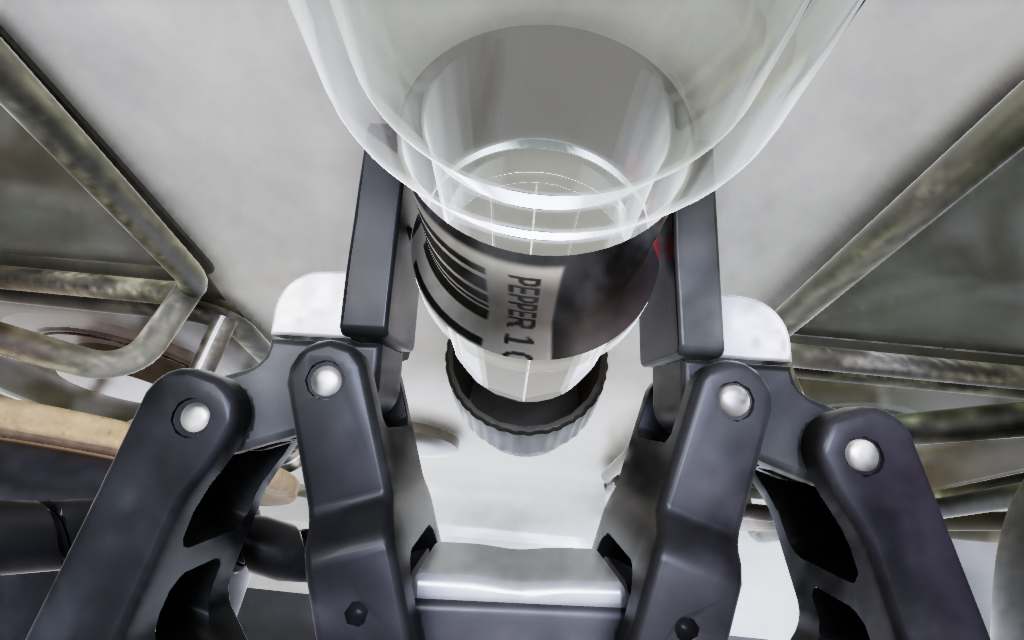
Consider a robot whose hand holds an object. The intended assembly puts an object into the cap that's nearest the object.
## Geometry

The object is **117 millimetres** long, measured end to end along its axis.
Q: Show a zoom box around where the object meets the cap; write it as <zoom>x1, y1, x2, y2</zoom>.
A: <zoom>260, 0, 850, 590</zoom>
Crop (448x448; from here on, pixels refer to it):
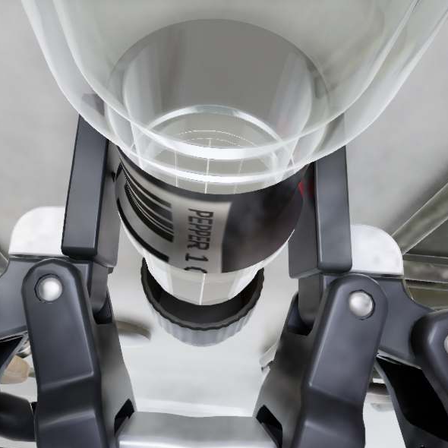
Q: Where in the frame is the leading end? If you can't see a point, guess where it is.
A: (202,251)
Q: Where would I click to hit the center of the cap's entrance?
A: (202,268)
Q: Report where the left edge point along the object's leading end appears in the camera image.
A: (147,249)
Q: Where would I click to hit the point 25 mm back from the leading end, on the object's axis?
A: (206,218)
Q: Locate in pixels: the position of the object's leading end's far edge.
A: (204,203)
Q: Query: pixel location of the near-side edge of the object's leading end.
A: (200,306)
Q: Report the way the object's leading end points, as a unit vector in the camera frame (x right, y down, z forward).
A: [-0.01, 0.39, 0.92]
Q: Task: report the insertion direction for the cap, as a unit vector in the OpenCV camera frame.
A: [0.01, 0.48, 0.88]
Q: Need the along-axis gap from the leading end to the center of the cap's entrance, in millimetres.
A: 7.4
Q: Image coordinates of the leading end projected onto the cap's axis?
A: (202,259)
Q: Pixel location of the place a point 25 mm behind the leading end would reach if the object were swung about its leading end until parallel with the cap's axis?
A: (204,210)
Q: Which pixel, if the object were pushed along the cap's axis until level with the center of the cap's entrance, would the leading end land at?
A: (202,261)
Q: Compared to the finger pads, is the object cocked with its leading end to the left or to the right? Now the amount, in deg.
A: 1° right
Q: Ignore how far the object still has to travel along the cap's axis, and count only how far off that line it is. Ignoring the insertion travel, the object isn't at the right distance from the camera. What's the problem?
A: It's too far from the camera.
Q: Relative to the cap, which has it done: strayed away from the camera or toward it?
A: away
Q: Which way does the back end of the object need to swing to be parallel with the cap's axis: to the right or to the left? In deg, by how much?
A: 1° left
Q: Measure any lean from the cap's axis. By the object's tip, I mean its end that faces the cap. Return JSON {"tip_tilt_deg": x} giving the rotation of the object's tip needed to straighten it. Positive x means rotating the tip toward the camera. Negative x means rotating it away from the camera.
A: {"tip_tilt_deg": 6}
